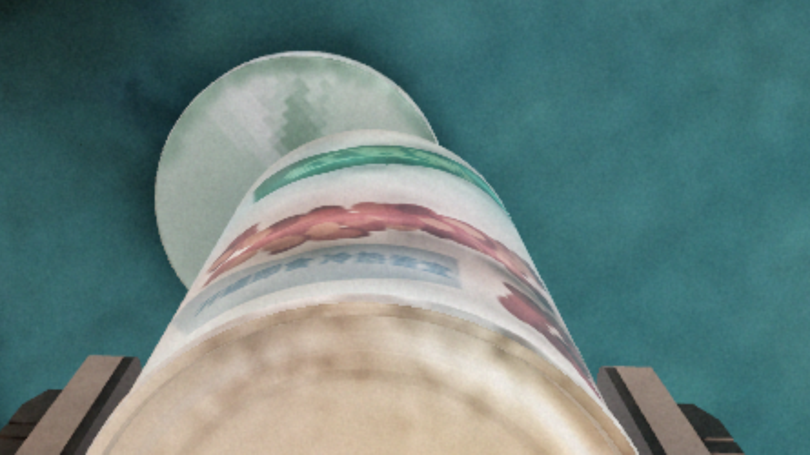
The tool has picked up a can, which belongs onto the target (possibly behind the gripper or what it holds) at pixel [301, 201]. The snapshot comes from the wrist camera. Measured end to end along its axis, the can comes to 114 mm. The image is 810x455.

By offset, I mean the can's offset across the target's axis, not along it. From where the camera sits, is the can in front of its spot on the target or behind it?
behind
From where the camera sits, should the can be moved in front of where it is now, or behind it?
in front
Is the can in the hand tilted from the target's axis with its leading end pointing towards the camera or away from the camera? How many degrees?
1° away
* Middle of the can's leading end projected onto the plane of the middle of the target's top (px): [371, 264]
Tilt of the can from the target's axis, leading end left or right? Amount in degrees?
0°
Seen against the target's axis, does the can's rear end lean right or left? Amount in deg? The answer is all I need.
0°
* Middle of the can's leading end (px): [371, 279]
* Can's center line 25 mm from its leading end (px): [370, 318]
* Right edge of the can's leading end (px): [521, 300]
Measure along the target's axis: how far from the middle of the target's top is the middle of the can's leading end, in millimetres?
Unclear when looking along the axis: probably 0 to 18 mm. A look from the side would settle it.
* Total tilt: 1°
